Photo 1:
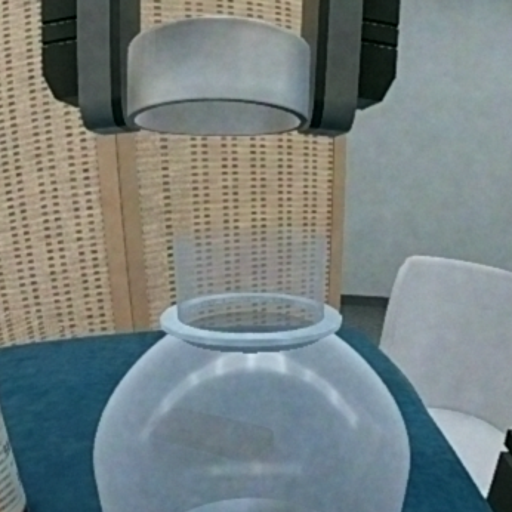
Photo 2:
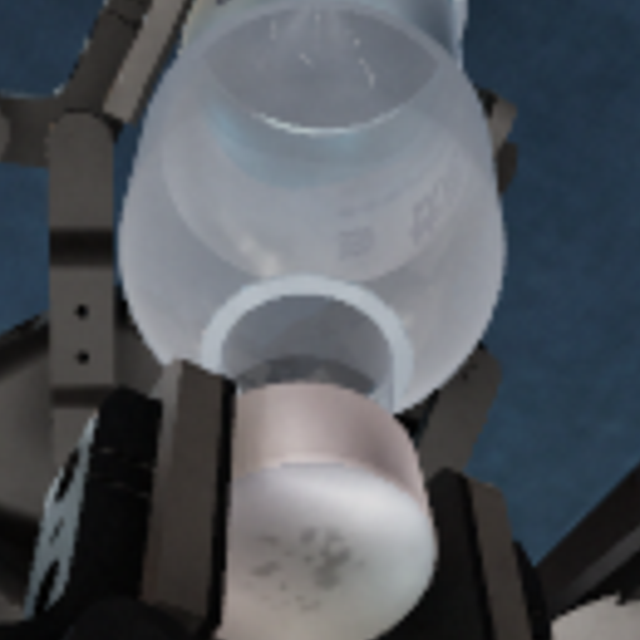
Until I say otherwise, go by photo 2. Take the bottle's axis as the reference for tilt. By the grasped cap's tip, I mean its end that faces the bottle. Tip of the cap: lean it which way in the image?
Right
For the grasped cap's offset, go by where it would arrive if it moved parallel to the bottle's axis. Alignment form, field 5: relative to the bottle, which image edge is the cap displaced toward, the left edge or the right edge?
Left edge
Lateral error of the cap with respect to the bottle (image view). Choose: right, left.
Left
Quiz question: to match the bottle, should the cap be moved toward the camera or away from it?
Away from it
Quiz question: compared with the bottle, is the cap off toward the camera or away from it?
Toward it
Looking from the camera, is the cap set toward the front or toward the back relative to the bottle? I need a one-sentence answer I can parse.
It is set toward the front.
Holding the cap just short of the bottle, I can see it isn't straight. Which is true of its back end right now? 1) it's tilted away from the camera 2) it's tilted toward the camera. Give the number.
2
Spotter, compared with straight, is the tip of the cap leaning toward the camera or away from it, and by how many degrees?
Away from the camera, 6°
